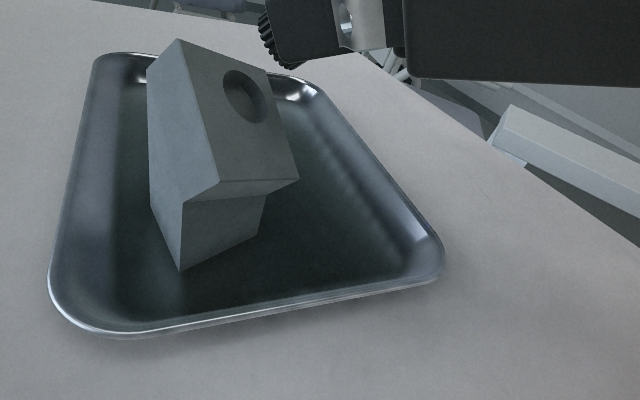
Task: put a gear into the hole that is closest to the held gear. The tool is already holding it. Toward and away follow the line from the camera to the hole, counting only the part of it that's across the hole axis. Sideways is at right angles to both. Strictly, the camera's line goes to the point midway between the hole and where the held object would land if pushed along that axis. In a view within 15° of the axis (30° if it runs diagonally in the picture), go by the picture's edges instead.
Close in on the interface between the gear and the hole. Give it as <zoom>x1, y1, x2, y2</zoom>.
<zoom>170, 0, 360, 190</zoom>
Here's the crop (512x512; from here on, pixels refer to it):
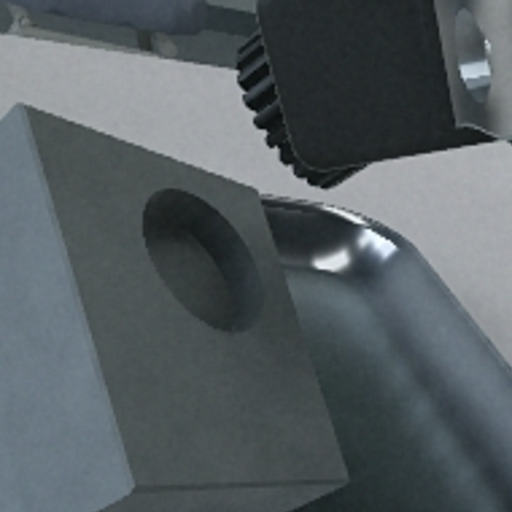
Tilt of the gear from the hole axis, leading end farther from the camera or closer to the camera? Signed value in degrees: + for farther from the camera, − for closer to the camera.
-1.5
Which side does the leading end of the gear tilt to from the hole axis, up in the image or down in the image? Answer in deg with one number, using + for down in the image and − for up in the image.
-1.7
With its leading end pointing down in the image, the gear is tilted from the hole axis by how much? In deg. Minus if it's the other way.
-1.7
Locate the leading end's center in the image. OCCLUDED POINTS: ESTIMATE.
(289, 118)
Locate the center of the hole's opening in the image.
(206, 261)
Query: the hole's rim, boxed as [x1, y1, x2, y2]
[142, 188, 263, 332]
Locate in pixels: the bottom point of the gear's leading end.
(333, 188)
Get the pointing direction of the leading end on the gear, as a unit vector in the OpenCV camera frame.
[-0.81, 0.31, 0.50]
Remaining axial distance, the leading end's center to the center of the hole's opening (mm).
22.0 mm
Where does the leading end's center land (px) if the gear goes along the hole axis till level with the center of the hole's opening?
(187, 199)
